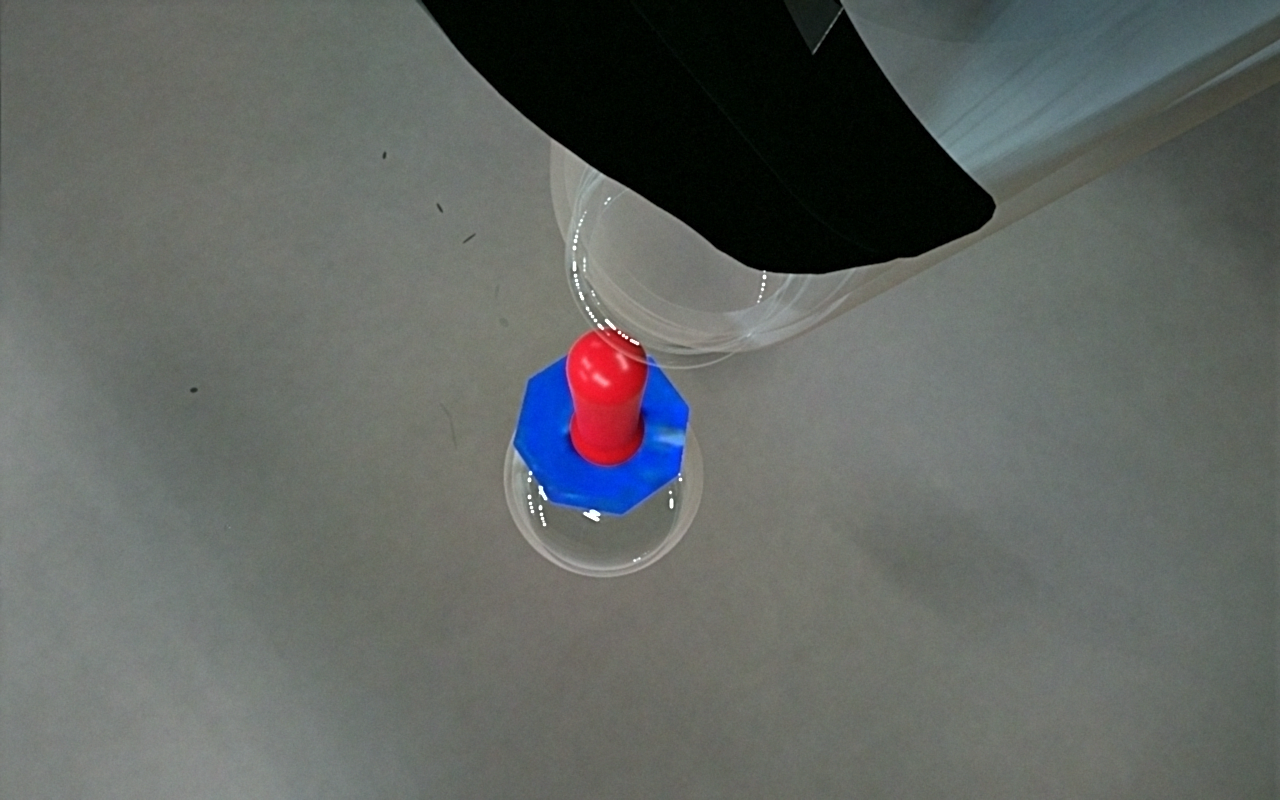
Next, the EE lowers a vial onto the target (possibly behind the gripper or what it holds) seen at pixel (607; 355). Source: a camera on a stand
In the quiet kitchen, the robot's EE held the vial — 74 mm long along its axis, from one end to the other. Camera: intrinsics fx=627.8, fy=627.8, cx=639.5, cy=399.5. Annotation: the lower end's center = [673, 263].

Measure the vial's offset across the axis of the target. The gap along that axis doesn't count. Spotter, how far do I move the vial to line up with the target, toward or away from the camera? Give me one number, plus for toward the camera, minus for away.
+1 mm
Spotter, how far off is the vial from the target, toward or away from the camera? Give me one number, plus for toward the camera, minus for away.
-1 mm
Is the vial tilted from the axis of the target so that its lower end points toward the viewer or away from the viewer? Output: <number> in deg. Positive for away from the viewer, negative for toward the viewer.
10
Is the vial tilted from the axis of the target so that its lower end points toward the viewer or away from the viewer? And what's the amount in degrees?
10 deg away
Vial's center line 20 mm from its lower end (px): [726, 177]
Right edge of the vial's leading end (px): [777, 278]
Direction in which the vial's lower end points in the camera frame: [-0.15, 0.11, 0.98]
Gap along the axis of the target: 27 mm
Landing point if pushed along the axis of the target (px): [655, 355]
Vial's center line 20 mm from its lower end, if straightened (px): [699, 132]
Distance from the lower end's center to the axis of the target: 7 mm
